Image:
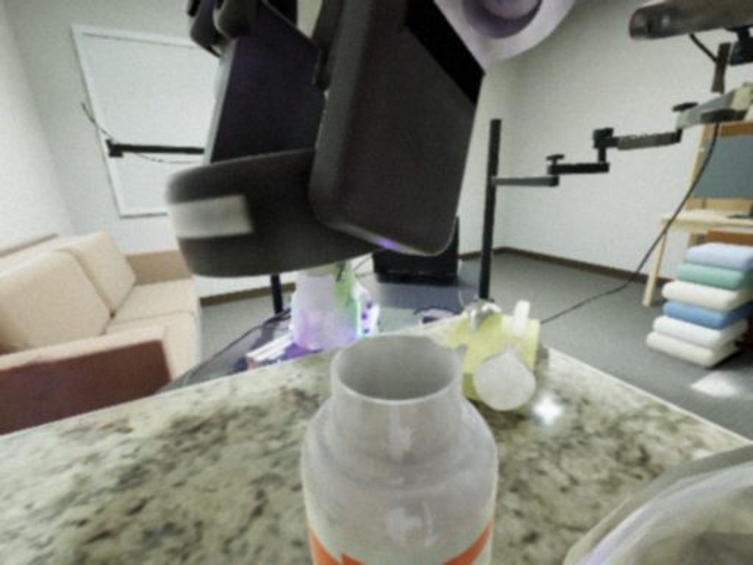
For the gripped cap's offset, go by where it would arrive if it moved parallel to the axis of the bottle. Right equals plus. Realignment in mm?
17 mm

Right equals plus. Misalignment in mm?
-17 mm

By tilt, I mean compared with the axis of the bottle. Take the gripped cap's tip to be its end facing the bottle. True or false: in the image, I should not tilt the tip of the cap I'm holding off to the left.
False

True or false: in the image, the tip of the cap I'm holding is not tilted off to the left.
True

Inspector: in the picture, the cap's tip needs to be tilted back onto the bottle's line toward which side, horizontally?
Left

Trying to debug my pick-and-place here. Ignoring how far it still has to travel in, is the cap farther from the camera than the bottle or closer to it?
Closer

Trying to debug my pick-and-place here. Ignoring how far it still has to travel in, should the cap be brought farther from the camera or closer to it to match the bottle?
Farther
